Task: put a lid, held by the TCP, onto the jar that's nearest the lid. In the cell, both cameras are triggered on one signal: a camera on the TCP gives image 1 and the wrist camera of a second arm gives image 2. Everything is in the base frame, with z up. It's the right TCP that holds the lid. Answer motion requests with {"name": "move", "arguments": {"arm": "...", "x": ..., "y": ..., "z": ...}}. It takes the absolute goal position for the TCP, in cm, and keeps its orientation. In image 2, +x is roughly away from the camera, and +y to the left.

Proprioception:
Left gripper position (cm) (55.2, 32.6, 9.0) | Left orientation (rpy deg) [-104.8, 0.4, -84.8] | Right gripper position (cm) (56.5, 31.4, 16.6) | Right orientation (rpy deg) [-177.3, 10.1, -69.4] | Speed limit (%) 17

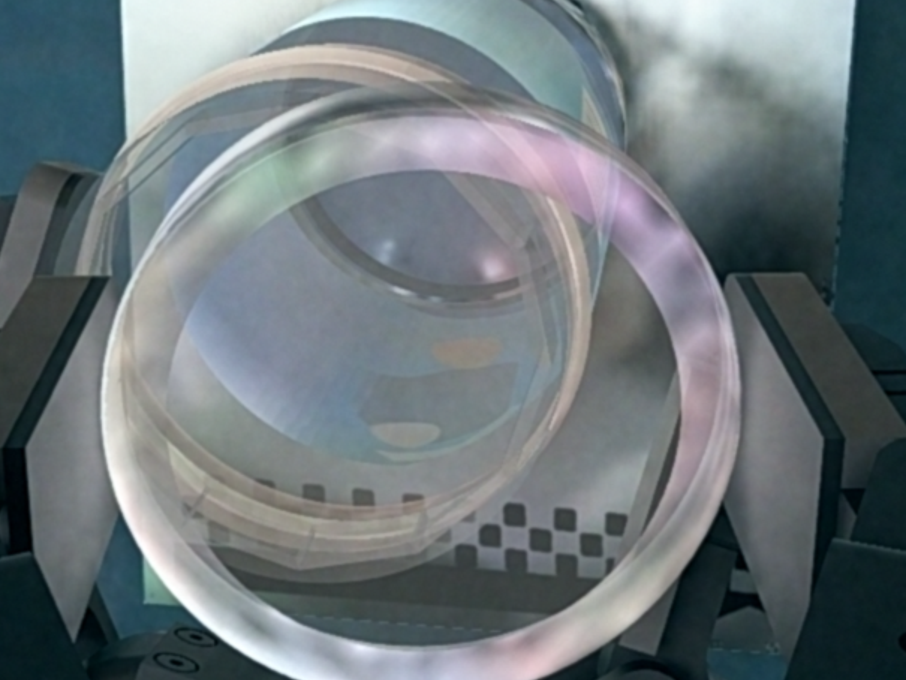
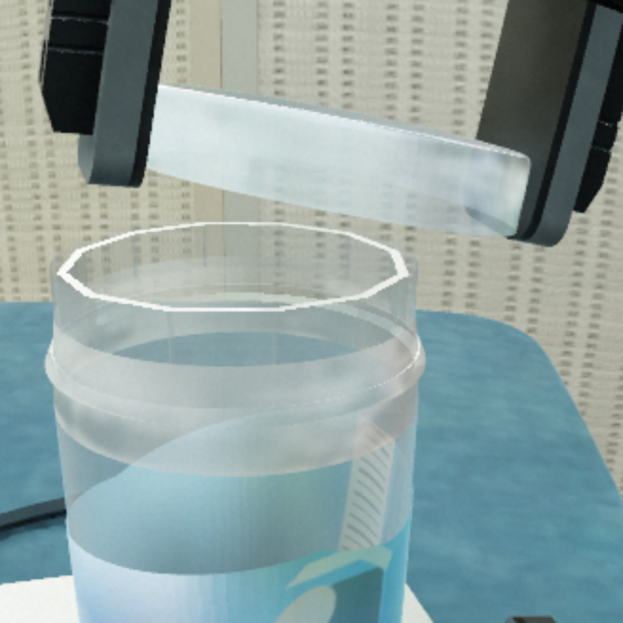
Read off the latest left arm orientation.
[-104.8, 0.4, -84.8]
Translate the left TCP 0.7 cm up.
{"name": "move", "arguments": {"arm": "left", "x": 55.2, "y": 32.6, "z": 9.7}}
